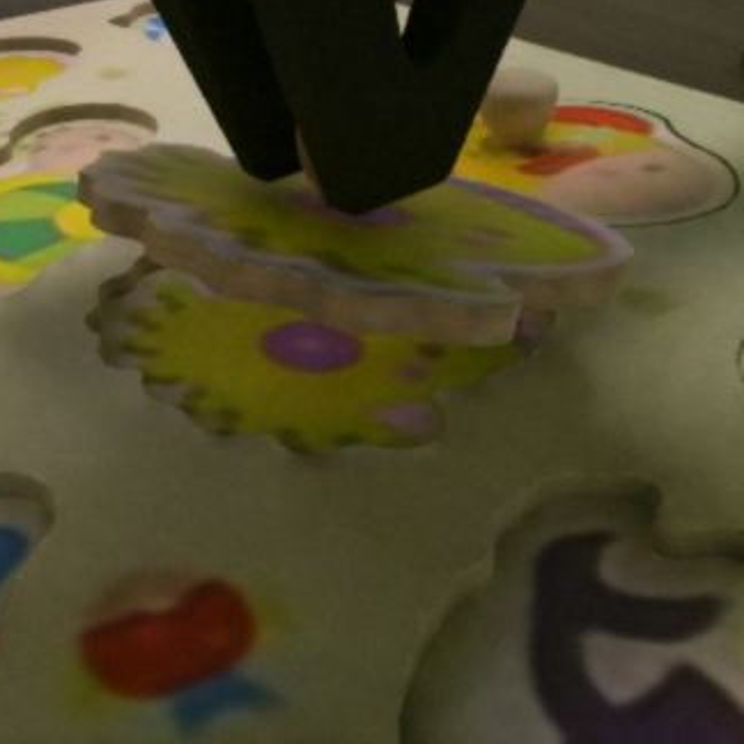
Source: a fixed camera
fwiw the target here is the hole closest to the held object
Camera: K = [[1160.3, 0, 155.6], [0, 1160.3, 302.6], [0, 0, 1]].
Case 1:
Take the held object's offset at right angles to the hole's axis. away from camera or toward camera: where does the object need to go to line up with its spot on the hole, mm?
away from camera, 16.7 mm
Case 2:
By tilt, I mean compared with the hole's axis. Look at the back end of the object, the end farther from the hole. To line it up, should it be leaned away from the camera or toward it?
Toward it
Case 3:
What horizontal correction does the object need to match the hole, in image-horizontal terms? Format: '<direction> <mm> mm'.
left 3.9 mm
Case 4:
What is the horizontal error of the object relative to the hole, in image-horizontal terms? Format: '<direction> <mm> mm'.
right 3.9 mm
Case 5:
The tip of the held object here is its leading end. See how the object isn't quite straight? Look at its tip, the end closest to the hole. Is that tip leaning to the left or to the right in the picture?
Left
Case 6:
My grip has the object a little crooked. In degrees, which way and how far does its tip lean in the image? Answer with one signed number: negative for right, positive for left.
11°
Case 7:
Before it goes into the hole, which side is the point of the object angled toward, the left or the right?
It's angled toward the left.
